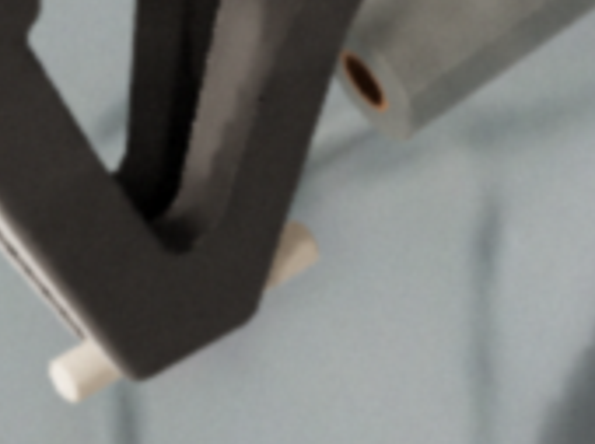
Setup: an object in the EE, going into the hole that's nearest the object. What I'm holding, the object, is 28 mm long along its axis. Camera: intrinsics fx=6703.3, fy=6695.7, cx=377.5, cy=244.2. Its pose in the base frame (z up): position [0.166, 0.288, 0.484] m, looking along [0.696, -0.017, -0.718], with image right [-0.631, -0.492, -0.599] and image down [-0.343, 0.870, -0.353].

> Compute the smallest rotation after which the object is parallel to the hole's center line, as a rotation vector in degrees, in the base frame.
[-6, 1, 0]
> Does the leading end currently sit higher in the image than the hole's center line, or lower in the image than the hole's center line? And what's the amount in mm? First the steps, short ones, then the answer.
Leading end at (307, 239), hole at (363, 81)
Gap along the axis ≈ 12.6 mm
Pushed straight in, it lands at (412, 165)
Its miss has a component of 97.3 px toward the bottom of the picture
Scale that way ≈ 10.68 px/mm
Offset = 97.3 / 10.68 = 9.1 mm
Final answer: Lower, 9.1 mm
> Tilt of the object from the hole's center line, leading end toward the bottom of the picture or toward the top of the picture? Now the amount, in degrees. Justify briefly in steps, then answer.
Leading end at (307, 239)
20 mm back along its center line: (133, 342)
If it were straight, that would be at (137, 358)
The difference has a component of 15.9 px toward the top of the picture
At about 10.84 px/mm, that's 15.9 / 10.84 = 1.5 mm
Its rear end leans asin(1.5 / 20) = 4° that way, so its leading end points toward the bottom of the picture
Final answer: Down, 4°
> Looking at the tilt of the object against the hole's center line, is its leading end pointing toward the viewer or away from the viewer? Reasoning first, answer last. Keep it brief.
If it were straight, the object would be seen about 73° from end-on
It's seen about 69° from end-on
Its rear end leans 73 - 69 = 4° toward the viewer, so its leading end points away from the viewer
Final answer: Away
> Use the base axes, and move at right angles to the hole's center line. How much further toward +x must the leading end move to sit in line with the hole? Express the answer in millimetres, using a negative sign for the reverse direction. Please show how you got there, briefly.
Move toward the bottom of the picture ≈ -9.1 mm, along [-0.63, 0.43, -0.64]
Move away from the viewer ≈ -2.7 mm, along [0.77, 0.25, -0.59]
x: -9.1 × -0.63 + -2.7 × 0.77 = 3.7 mm
Final answer: 3.7
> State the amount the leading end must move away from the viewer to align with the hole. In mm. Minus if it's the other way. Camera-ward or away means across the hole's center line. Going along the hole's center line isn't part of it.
-2.7
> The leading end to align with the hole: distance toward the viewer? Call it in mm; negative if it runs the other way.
2.7
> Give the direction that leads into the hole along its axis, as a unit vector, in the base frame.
[-0.09, -0.87, -0.49]
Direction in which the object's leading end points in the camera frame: [0.80, -0.47, 0.37]
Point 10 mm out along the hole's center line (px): (280, 139)
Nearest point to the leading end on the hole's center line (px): (258, 154)
